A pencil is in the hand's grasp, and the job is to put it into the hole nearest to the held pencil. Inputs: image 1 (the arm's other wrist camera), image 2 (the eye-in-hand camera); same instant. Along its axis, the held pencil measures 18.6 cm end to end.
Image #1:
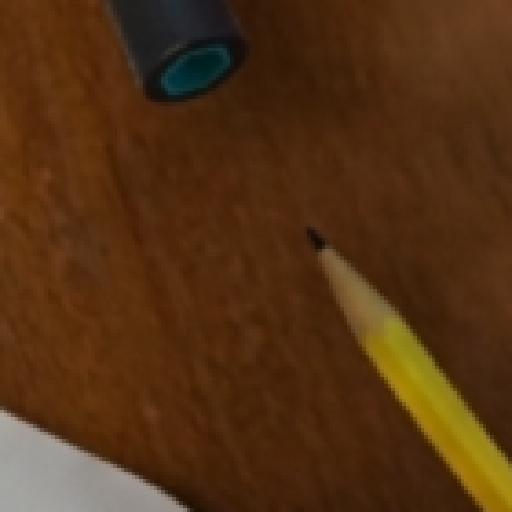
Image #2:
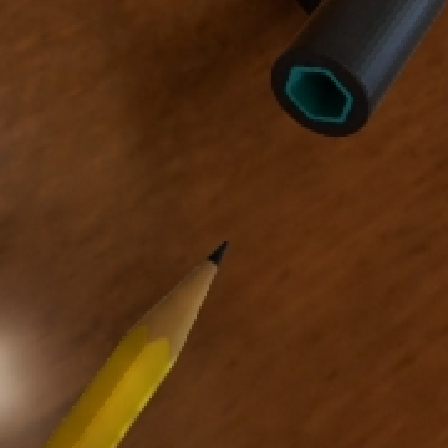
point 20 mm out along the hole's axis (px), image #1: [247, 182]
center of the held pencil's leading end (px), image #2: [227, 241]
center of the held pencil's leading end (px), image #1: [306, 225]
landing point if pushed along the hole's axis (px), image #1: [227, 59]
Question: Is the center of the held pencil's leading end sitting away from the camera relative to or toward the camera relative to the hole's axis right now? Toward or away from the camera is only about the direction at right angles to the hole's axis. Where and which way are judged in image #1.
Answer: away
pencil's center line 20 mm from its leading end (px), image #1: [386, 339]
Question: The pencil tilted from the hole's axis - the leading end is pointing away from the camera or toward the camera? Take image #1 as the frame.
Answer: toward
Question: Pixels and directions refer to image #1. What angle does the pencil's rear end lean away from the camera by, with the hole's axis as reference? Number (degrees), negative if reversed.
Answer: 6
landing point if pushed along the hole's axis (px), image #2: [316, 117]
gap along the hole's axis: 29.3 mm
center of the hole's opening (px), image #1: [196, 70]
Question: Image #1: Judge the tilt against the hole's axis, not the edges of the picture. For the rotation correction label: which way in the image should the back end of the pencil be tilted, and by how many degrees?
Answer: Left, 8°
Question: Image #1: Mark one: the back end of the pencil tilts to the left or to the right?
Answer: right
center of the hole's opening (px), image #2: [318, 94]
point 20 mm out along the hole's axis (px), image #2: [258, 175]
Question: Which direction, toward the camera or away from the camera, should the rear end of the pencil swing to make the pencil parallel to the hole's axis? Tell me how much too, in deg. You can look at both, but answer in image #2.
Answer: 10 degrees toward
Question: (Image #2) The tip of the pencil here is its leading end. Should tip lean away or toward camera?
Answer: away
